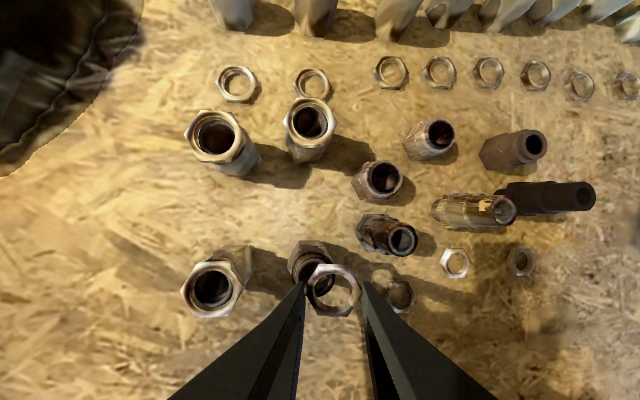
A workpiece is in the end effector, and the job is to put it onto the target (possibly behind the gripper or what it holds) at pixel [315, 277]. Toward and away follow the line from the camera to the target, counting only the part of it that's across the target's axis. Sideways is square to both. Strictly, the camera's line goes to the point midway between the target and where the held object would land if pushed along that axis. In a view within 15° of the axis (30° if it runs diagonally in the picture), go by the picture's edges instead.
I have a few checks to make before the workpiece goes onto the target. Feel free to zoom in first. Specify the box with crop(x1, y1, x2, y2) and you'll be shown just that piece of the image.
crop(270, 230, 410, 370)
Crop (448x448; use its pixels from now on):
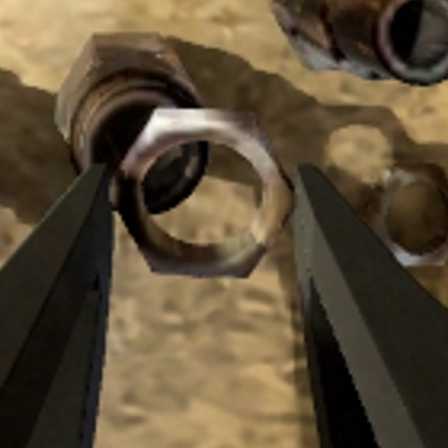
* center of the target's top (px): (145, 150)
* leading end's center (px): (202, 187)
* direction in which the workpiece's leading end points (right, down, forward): [0.06, -0.12, 0.99]
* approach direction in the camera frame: [-0.13, 0.04, 0.99]
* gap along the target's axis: 6.3 mm
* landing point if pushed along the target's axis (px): (194, 173)
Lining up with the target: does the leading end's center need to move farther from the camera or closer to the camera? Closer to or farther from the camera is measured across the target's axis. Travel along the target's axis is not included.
closer
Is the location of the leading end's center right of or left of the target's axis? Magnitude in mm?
right, 5.8 mm
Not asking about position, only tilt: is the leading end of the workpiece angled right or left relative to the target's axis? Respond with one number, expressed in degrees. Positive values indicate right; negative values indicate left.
14
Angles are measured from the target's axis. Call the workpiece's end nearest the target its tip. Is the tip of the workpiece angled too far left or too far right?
Too far right
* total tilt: 14°
